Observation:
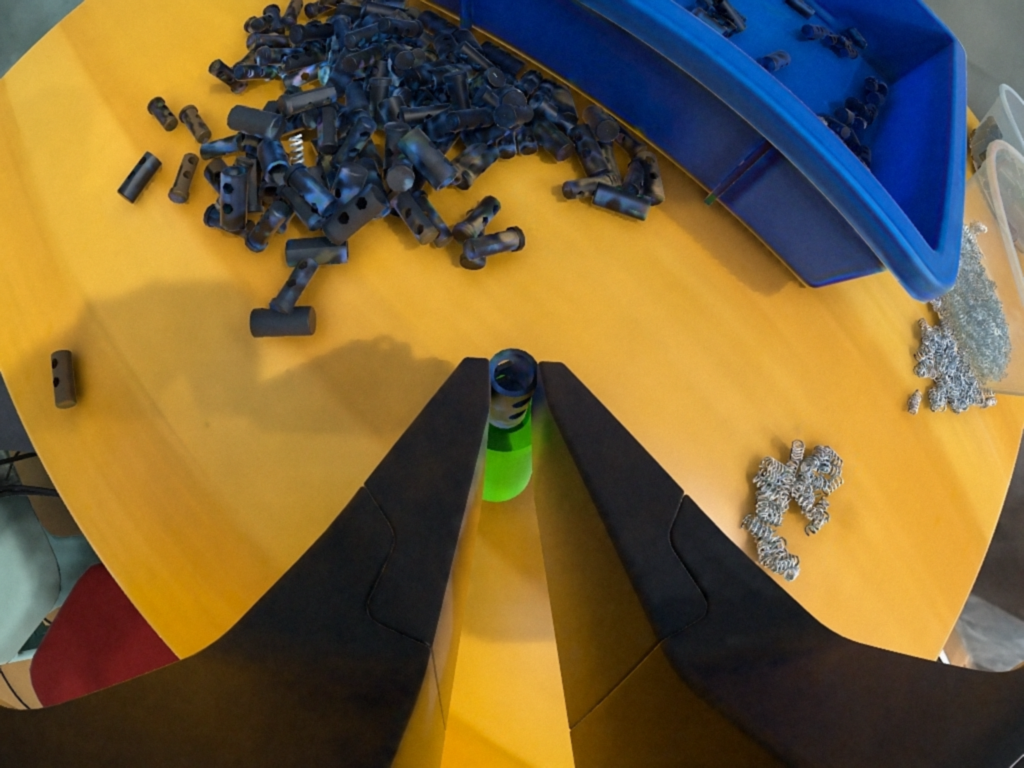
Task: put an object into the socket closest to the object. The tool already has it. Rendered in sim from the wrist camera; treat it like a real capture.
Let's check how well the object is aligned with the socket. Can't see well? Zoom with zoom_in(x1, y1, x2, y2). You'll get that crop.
zoom_in(390, 280, 580, 470)
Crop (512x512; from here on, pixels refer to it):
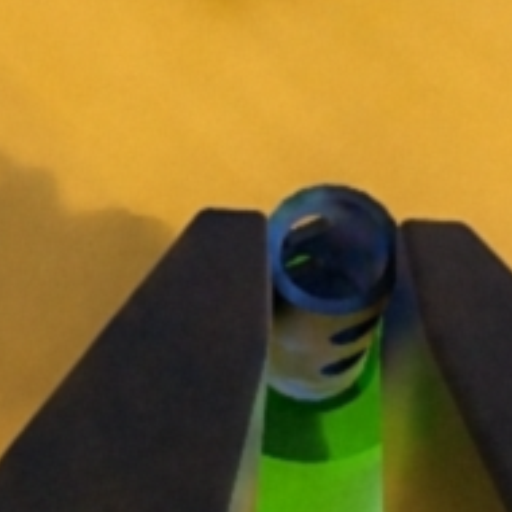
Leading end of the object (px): [308, 345]
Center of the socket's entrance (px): [306, 347]
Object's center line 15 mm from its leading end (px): [328, 267]
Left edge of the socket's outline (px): [233, 336]
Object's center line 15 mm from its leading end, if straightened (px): [324, 232]
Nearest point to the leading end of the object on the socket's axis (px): [310, 322]
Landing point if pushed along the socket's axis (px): [305, 369]
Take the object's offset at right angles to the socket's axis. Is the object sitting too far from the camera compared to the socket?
No
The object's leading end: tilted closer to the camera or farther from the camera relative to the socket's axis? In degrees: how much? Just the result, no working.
Farther, 9°
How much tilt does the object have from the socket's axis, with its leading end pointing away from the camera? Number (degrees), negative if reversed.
9
